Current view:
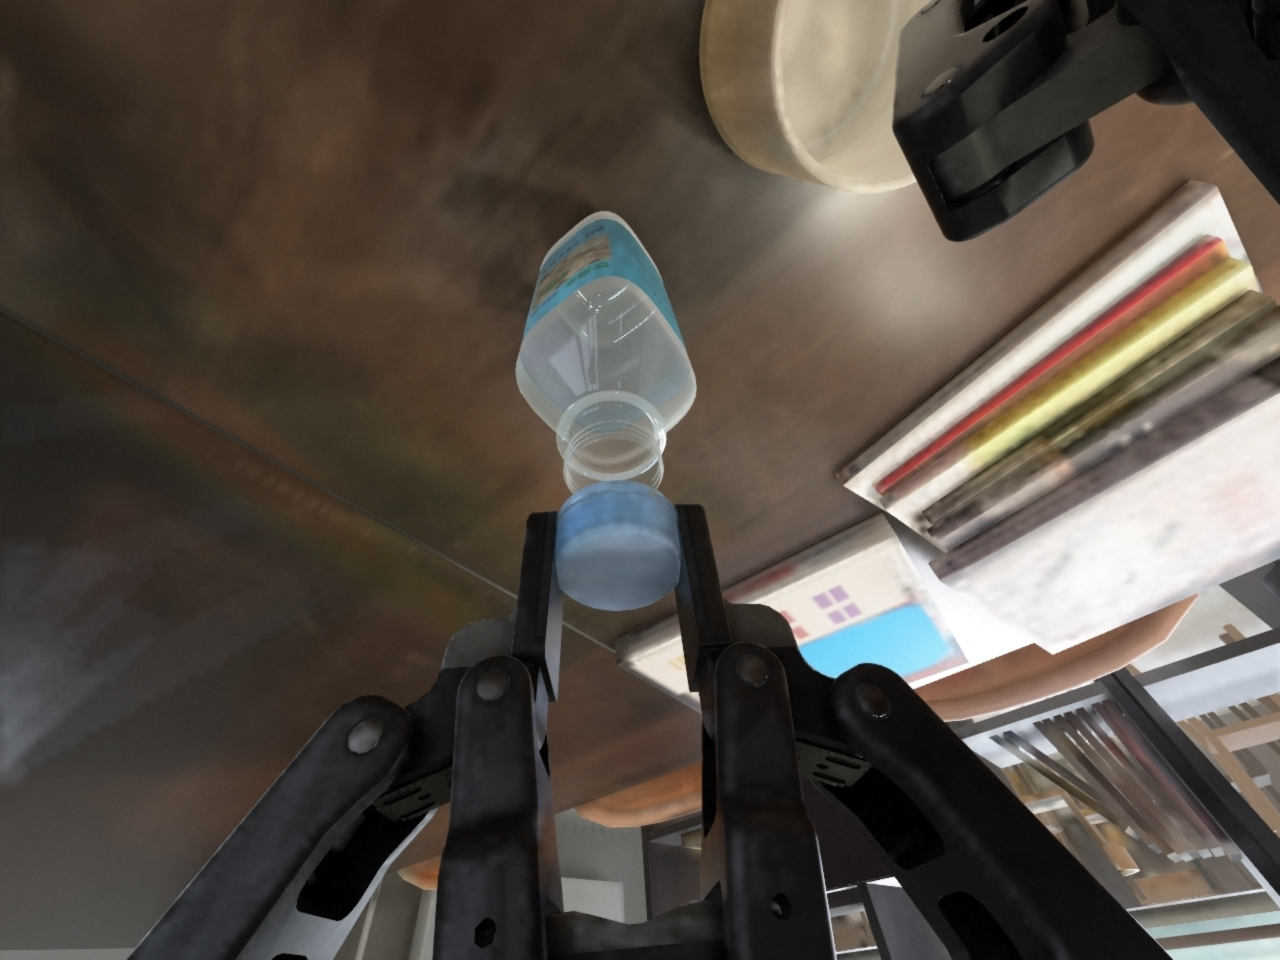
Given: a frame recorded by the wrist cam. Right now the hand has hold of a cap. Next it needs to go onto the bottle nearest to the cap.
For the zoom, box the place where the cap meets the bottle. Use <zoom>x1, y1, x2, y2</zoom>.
<zoom>510, 380, 740, 610</zoom>
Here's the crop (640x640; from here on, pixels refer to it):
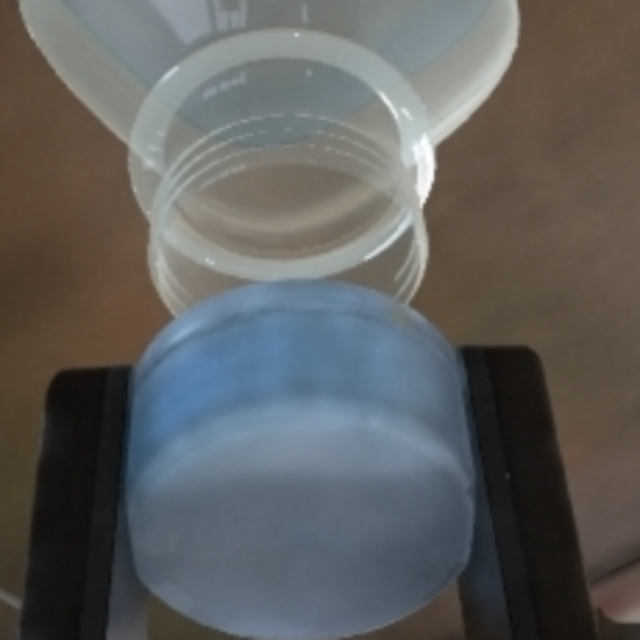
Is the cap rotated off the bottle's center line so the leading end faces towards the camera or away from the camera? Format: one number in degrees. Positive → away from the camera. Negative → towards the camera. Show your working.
Leading end at (299, 405)
10 mm back along its center line: (301, 487)
If it were straight, that would be at (304, 490)
The difference has a component of 3.3 px towards the camera
At about 7.43 px/mm, that's 3.3 / 7.43 = 0.4 mm
Its rear end leans asin(0.4 / 10) = 2° that way, so its leading end points away from the camera
Answer: 2
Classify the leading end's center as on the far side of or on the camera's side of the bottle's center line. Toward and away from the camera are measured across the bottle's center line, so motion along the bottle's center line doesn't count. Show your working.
Leading end at (299, 405), bottle at (289, 266)
Gap along the axis ≈ 12.7 mm
Pushed straight on, it lands at (293, 311)
Its miss has a component of 45.6 px away from the camera
Scale that way ≈ 7.6 px/mm
Offset = 45.6 / 7.6 = 6.0 mm
Answer: Far side
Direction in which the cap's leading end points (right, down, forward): [-0.06, -0.63, 0.78]
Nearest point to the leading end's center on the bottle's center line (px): (295, 359)
